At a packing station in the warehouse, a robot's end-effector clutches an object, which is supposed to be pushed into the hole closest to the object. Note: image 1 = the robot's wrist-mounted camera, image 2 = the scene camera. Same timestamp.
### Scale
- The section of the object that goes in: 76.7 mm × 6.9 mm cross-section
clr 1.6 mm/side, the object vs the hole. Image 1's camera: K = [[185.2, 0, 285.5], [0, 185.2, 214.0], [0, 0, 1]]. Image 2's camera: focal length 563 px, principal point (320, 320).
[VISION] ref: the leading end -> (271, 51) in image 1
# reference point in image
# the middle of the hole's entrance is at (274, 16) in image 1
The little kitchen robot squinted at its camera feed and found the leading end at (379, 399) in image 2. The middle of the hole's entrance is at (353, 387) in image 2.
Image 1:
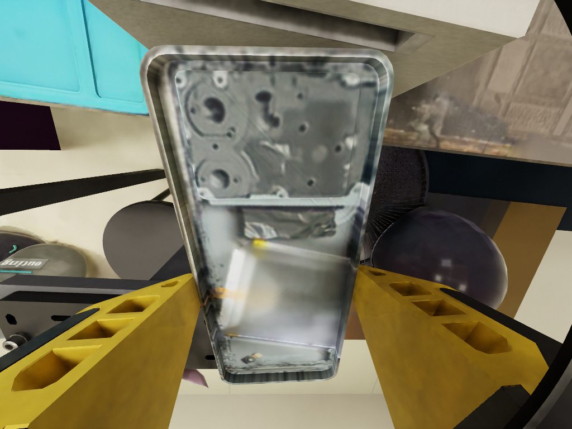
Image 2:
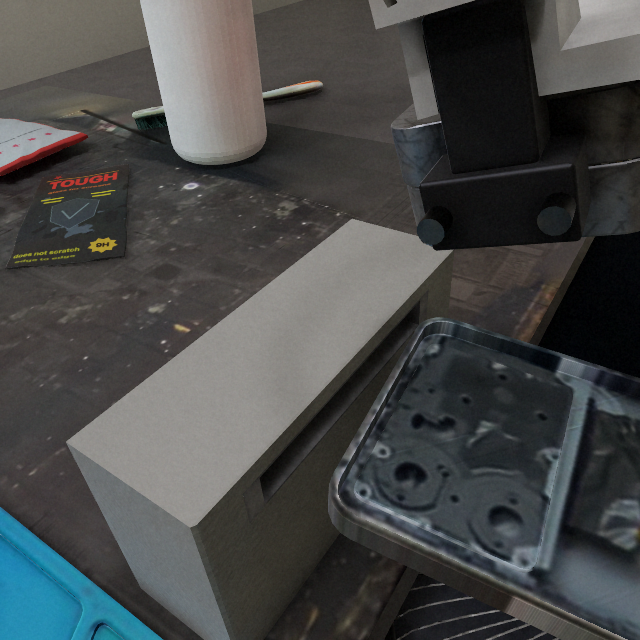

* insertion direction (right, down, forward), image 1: [0.13, -0.94, -0.31]

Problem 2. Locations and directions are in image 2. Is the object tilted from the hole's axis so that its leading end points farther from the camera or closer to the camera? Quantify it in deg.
closer, 9 deg

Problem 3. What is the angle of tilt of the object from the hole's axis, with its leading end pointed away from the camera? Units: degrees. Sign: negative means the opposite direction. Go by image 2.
-9
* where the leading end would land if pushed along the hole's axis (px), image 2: (353, 387)
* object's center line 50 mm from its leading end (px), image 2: (571, 472)
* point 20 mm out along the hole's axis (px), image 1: (267, 95)
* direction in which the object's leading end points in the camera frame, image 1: [0.00, -0.91, -0.41]
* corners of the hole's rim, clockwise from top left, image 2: (420, 299), (418, 324), (264, 504), (259, 477)
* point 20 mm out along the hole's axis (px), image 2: (418, 415)
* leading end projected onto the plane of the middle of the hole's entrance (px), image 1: (274, 16)
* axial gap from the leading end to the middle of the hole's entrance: 8.4 mm
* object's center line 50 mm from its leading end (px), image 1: (275, 205)
